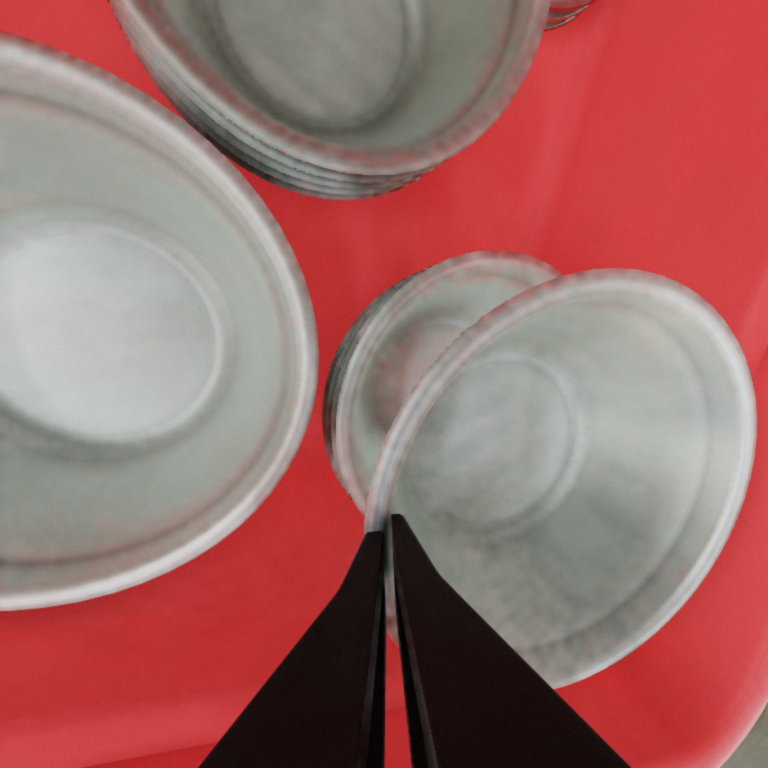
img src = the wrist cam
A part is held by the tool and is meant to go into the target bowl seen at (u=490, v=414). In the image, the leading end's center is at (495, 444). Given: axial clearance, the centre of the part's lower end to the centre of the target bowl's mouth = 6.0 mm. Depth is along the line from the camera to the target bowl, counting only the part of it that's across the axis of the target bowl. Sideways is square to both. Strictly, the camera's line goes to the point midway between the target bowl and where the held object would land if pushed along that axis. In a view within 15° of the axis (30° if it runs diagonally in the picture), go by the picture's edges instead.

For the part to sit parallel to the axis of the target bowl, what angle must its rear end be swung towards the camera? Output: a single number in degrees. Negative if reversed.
-4.7
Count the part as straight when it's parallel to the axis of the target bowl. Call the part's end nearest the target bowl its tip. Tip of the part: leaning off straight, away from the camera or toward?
Away
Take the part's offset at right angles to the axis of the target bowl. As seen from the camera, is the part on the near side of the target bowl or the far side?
far
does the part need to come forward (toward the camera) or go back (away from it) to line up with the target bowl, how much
forward, 5.5 mm
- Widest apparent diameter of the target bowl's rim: 292 px
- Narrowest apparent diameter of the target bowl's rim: 232 px
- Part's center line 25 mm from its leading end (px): (529, 467)
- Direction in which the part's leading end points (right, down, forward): [-0.26, -0.22, 0.94]
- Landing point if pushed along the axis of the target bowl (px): (487, 439)
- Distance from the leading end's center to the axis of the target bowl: 12.3 mm
